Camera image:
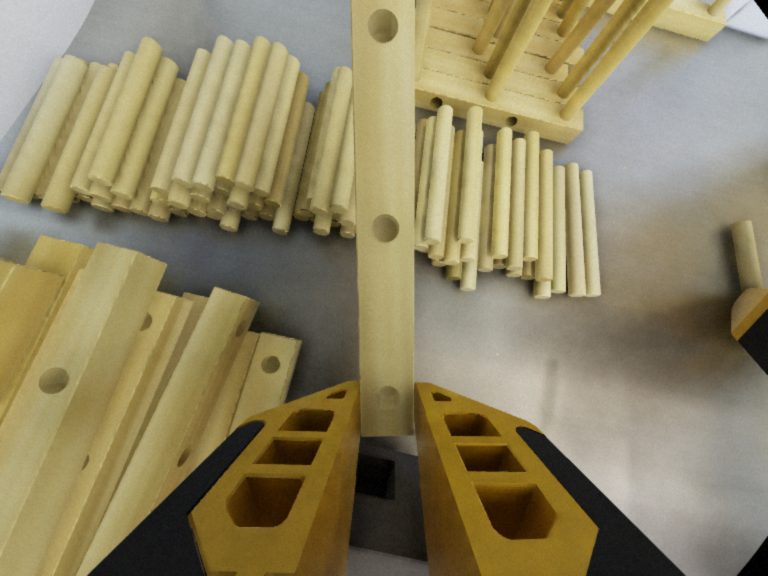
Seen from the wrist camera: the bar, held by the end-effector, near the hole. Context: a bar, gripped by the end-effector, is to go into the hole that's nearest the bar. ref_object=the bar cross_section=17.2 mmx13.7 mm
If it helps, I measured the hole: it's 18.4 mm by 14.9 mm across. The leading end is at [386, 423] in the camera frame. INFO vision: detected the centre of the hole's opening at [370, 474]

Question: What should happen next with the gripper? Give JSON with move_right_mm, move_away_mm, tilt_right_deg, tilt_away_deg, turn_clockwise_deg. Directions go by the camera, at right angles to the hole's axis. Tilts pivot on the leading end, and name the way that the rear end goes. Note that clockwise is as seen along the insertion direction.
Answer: {"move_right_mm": 0.0, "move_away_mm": -2.7, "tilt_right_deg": 17, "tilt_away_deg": -8, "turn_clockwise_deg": 2}
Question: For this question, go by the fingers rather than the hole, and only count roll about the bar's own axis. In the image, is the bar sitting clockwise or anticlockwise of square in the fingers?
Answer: anticlockwise
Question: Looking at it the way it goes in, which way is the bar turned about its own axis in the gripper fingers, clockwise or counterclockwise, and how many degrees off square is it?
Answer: 2° counterclockwise
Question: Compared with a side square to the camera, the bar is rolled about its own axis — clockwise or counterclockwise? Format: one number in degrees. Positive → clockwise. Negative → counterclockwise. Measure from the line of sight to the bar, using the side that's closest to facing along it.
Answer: -2
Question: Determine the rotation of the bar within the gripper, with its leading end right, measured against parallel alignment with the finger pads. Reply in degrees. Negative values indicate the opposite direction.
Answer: 1
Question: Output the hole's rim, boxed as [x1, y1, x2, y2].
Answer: [342, 450, 394, 500]
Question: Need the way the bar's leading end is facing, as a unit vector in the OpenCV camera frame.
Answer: [0.01, 0.99, 0.13]
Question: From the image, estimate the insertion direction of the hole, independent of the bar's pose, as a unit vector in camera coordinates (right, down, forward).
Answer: [-0.24, 0.92, 0.32]
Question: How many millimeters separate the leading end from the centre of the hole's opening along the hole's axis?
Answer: 22 mm
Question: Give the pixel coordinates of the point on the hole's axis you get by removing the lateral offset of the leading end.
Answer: [385, 429]
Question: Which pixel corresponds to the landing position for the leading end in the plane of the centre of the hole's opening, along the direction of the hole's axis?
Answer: [372, 467]
